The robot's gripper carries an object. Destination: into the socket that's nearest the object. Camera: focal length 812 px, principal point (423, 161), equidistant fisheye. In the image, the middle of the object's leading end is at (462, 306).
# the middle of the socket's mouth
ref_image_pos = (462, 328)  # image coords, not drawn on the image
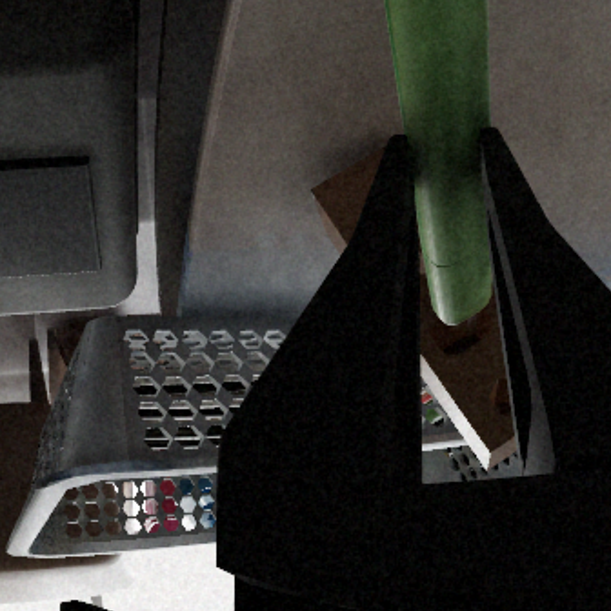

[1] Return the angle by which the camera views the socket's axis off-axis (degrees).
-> 18 deg

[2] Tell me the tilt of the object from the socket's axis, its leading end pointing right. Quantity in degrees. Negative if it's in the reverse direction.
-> 1

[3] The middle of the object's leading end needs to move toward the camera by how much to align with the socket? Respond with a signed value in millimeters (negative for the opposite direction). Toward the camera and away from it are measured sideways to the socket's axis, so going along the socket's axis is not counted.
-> 0.0

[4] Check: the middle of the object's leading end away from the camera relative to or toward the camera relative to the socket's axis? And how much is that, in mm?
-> 0.0 mm

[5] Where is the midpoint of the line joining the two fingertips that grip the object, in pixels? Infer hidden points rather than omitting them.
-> (445, 149)

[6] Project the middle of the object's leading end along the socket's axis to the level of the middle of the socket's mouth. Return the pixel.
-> (462, 328)

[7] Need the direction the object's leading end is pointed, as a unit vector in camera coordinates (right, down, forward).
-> [0.07, 0.57, 0.82]

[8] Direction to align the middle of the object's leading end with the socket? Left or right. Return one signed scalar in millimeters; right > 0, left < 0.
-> -0.2

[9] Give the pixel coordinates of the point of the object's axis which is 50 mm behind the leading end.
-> (454, 211)

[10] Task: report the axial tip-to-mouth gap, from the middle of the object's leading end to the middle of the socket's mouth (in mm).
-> 19.7 mm

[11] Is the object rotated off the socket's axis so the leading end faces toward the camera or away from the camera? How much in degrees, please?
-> toward, 5 deg

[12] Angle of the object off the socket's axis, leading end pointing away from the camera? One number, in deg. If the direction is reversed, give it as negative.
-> -5
